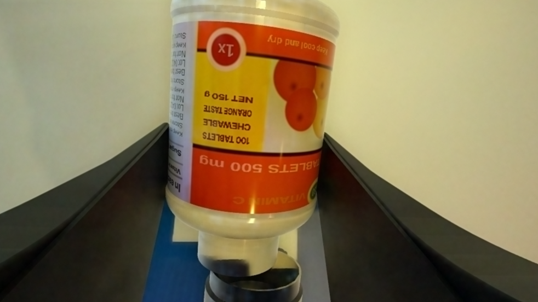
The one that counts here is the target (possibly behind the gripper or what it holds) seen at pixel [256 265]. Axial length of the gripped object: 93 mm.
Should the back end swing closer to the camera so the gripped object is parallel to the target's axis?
No

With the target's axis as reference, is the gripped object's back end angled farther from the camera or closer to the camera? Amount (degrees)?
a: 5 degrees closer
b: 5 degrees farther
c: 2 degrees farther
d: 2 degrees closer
a
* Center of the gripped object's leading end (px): (238, 253)
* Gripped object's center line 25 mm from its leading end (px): (242, 195)
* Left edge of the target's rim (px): (213, 261)
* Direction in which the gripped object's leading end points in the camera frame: [-0.10, 0.97, 0.21]
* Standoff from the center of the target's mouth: 3.7 mm
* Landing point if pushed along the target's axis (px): (237, 261)
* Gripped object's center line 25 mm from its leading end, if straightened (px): (243, 193)
